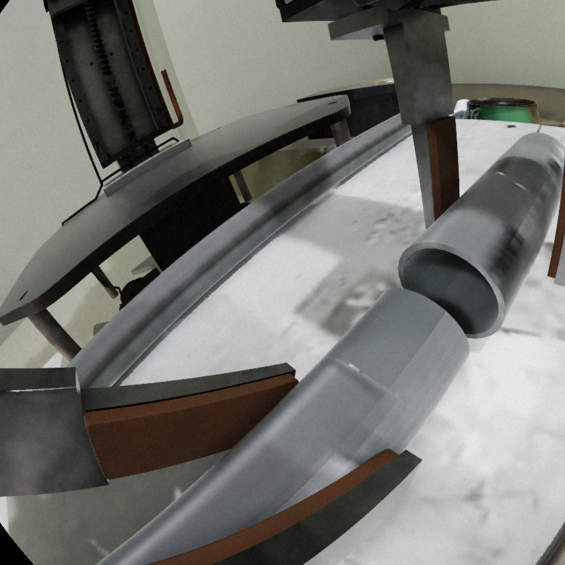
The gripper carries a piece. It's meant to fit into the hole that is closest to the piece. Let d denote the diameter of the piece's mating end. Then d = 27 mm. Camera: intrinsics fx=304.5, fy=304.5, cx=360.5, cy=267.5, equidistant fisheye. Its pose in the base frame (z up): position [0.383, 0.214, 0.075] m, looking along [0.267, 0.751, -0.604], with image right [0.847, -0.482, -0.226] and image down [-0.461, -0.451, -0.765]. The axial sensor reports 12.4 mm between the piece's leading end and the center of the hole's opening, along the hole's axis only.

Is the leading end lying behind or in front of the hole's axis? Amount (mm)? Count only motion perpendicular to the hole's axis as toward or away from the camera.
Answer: Behind, 2 mm
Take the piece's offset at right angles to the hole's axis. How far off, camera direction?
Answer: 2 mm too far from the camera.
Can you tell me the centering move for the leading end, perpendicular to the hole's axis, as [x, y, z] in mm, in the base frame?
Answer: [0.1, -0.4, 1.7]
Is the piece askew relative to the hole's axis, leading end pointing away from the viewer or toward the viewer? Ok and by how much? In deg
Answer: 0 degrees
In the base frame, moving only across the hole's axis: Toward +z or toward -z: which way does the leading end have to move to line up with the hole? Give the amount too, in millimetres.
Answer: +z, 2 mm
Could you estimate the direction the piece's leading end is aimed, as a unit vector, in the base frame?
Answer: [0.95, 0.32, 0.02]
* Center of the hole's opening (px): (448, 293)
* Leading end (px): (422, 329)
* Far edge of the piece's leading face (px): (408, 347)
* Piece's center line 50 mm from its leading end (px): (278, 488)
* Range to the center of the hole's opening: 8.2 cm
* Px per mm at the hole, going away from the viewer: 2.2
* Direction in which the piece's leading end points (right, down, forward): [0.64, -0.60, 0.48]
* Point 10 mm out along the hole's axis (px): (428, 319)
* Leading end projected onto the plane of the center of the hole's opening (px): (447, 297)
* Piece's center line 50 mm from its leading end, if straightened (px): (277, 487)
